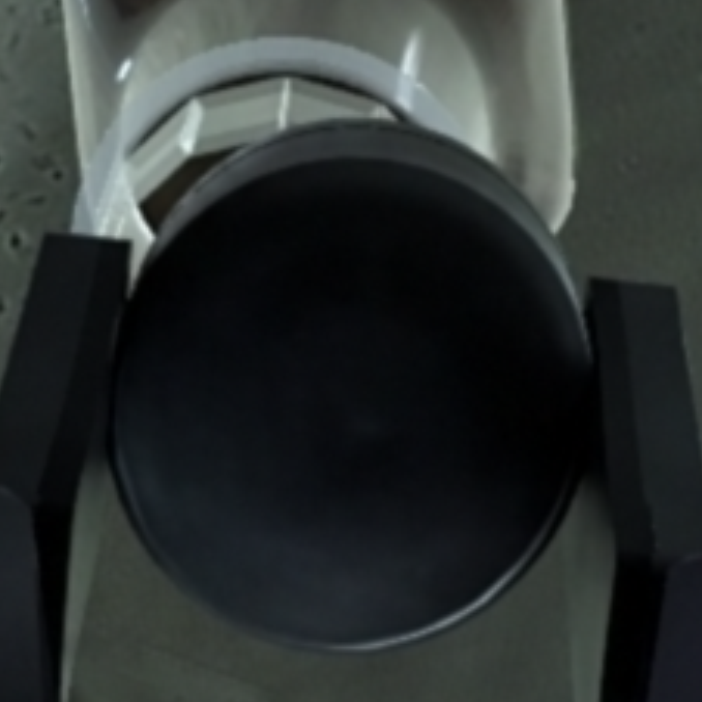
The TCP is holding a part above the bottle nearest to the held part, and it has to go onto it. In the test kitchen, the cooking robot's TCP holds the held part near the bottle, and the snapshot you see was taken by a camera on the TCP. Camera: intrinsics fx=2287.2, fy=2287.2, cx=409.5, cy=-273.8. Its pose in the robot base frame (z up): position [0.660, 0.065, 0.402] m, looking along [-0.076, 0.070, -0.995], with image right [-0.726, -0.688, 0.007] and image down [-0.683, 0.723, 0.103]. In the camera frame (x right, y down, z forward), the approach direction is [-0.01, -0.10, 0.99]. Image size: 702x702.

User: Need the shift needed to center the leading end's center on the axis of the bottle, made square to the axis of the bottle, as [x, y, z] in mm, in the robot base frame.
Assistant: [6.0, 3.2, 0.0]
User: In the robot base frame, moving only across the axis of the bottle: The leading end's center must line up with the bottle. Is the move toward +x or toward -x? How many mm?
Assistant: 6.0 mm +x
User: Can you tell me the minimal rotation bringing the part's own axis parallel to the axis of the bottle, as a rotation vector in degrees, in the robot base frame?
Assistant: [-4, -3, 0]
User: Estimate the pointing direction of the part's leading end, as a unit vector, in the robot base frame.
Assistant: [-0.05, 0.08, -1.00]
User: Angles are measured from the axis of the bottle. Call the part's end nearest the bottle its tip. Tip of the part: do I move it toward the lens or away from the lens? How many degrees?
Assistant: Toward the lens, 5°
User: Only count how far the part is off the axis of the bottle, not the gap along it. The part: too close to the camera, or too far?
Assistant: Too far
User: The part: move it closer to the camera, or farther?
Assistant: Closer
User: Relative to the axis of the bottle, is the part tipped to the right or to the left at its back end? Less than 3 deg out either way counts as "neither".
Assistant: neither
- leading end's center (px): (352, 347)
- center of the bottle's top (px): (275, 312)
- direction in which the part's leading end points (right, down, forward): [-0.02, -0.01, 1.00]
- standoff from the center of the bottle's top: 3.3 mm
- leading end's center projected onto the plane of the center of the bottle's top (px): (353, 333)
